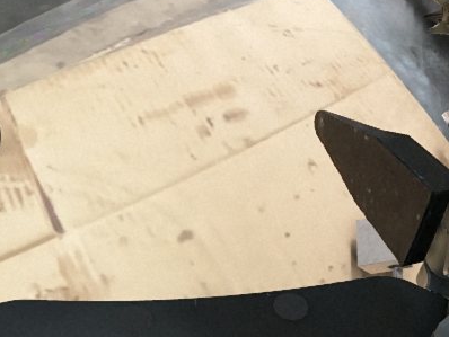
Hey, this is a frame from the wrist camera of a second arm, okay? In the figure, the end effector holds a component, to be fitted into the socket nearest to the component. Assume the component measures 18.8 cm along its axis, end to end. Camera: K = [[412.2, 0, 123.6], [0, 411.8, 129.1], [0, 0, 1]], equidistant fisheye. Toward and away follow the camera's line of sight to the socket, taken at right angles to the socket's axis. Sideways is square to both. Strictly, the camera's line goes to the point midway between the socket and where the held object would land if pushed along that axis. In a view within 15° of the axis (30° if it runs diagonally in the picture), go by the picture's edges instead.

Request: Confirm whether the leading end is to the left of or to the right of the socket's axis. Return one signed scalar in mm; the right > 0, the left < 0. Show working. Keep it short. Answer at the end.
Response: Leading end at (397, 268), socket at (396, 266)
Gap along the axis ≈ 1.6 mm
Pushed straight in, it lands at (397, 266)
Its miss has a component of 1.6 px to the right
Scale that way ≈ 1.1 px/mm
Offset = 1.6 / 1.1 = 1.5 mm
So: 1.5

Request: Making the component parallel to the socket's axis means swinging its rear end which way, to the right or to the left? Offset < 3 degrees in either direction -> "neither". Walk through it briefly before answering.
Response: Leading end at (397, 268)
10 mm back along its center line: (398, 279)
If it were straight, that would be at (398, 279)
The difference has a component of 0.0 px to the left
At about 1.11 px/mm, that's 0.0 / 1.11 = 0.0 mm
Its rear end leans asin(0.0 / 10) = 0° that way
So: neither
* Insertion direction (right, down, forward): [0.17, -0.86, 0.49]
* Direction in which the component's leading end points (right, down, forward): [0.18, -0.85, 0.50]
